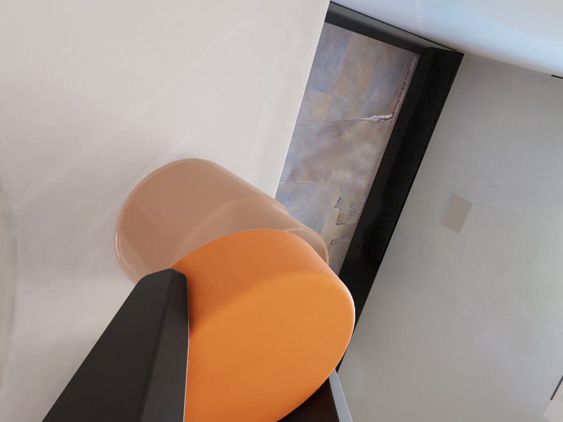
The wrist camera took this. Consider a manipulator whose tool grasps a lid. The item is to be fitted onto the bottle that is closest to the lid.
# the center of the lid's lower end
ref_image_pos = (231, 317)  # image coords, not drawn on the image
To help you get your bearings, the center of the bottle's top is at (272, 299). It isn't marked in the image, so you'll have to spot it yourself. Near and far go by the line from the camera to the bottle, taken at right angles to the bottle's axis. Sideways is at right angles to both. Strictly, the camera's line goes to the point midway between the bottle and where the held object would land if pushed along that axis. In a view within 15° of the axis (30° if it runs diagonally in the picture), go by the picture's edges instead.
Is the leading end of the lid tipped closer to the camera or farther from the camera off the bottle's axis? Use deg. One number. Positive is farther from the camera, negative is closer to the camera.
4
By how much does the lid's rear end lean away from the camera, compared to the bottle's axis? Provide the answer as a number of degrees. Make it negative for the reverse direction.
-4
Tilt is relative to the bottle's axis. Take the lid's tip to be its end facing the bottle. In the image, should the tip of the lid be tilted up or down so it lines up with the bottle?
down
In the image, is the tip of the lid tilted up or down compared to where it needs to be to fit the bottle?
up
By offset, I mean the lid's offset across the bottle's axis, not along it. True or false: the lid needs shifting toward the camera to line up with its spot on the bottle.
False
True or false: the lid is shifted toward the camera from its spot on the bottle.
True
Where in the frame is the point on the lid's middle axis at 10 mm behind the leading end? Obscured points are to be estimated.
(248, 344)
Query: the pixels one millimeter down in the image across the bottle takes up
3.3
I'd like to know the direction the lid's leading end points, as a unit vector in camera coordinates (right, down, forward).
[-0.49, -0.52, 0.70]
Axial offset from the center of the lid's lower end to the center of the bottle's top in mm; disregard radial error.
6.7 mm
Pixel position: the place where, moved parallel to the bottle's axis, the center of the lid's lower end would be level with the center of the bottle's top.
(216, 303)
